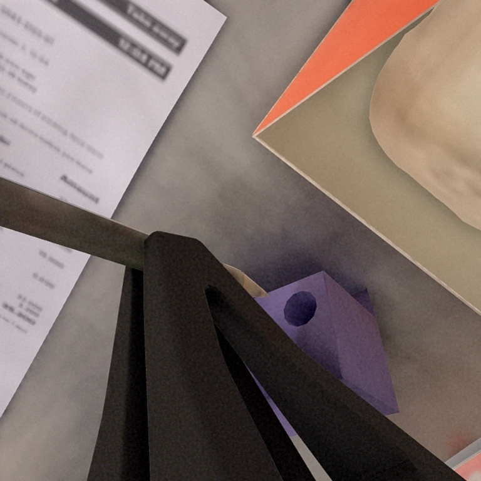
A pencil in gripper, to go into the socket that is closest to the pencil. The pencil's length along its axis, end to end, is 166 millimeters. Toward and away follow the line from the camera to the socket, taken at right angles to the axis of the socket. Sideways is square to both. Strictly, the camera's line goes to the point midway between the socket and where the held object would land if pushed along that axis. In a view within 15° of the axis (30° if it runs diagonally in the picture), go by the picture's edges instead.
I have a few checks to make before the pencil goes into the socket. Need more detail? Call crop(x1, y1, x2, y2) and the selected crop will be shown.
crop(230, 280, 330, 380)
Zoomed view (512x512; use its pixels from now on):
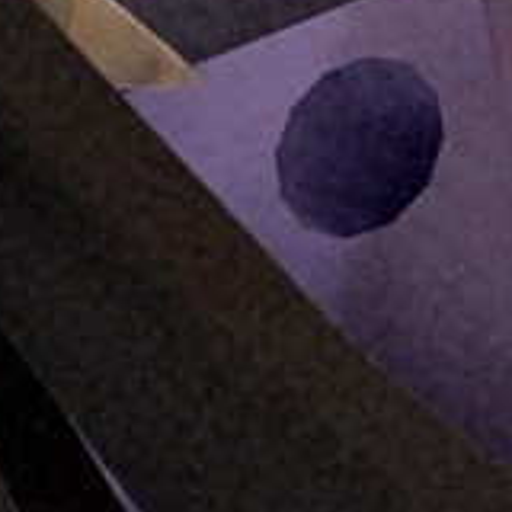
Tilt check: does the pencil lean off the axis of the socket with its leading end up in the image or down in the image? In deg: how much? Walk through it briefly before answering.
Leading end at [213, 86]
10 mm back along its center line: [96, 44]
If it were straight, that would be at [107, 10]
The difference has a component of 34.2 px down in the image
At about 19.43 px/mm, that's 34.2 / 19.43 = 1.8 mm
Its tail end leans asin(1.8 / 10) = 10° that way, so its leading end points up in the image
Answer: Up, 10 deg
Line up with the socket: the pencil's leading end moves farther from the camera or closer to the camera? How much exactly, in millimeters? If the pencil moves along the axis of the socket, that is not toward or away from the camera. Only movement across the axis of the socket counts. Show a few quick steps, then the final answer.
Leading end at [213, 86], socket at [357, 145]
Gap along the axis ≈ 6.0 mm
Pushed straight in, it lands at [272, 128]
Its miss has a component of 79.2 px farther from the camera
Scale that way ≈ 14.23 px/mm
Offset = 79.2 / 14.23 = 5.6 mm
Answer: Closer, 5.6 mm
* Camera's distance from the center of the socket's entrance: 12.7 cm
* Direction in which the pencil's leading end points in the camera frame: [0.65, 0.30, 0.69]
